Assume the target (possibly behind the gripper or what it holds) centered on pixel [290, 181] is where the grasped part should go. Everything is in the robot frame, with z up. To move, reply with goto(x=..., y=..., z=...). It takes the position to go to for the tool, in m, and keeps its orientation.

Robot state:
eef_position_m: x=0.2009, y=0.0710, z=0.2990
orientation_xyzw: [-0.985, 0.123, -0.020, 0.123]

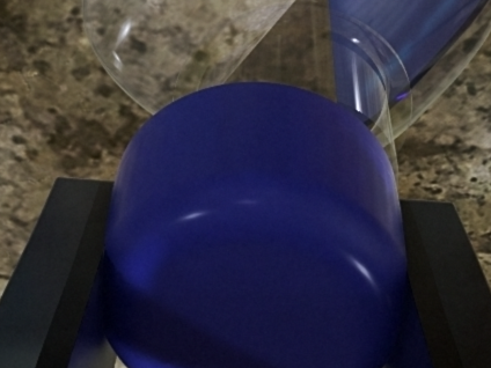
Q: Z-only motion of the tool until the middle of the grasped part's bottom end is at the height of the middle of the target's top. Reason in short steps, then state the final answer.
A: Now at x=0.2009, y=0.0710, z=0.2990
Move by x=0.0000, y=0.0000, z=-0.0078
x: 0.2009 + 0.0000 = 0.2009
y: 0.0710 + 0.0000 = 0.0710
z: 0.2990 - 0.0078 = 0.2912
Answer: goto(x=0.2009, y=0.0710, z=0.2912)
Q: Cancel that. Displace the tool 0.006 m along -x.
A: goto(x=0.1949, y=0.0710, z=0.2990)
